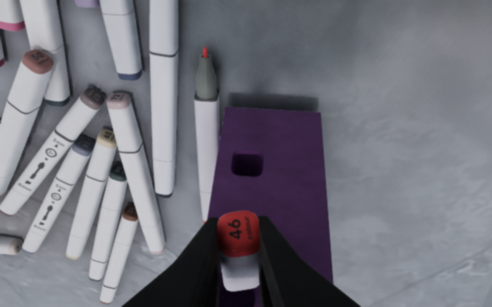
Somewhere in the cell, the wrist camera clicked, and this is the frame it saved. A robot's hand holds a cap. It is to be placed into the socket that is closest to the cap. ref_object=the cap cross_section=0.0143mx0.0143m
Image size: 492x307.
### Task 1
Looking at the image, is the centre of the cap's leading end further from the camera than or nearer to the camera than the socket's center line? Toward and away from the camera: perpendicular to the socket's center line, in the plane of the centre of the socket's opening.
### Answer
Further
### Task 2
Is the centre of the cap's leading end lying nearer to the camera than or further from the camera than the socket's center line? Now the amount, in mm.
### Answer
Further, 2.5 mm
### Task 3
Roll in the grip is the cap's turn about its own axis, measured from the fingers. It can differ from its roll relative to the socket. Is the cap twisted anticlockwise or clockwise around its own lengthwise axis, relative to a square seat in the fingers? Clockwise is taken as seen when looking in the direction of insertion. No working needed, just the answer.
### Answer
Anticlockwise
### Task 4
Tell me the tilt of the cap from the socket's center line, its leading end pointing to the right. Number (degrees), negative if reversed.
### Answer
1
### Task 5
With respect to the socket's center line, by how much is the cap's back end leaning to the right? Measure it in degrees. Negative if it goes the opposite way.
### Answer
-1
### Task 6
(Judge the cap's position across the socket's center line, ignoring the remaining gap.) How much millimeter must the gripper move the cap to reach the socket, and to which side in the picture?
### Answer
2.1 mm to the left
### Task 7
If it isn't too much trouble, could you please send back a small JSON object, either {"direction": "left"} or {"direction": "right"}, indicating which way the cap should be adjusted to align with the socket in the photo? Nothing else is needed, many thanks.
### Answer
{"direction": "left"}
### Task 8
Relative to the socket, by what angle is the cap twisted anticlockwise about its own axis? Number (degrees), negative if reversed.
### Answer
13
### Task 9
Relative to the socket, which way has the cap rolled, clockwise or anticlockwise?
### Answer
Anticlockwise
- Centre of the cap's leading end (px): [240, 271]
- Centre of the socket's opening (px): [235, 289]
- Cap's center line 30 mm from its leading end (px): [239, 239]
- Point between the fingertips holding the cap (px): [238, 231]
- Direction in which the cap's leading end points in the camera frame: [0.00, 0.60, 0.80]
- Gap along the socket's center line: 14.1 mm
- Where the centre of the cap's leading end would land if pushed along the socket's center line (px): [240, 282]
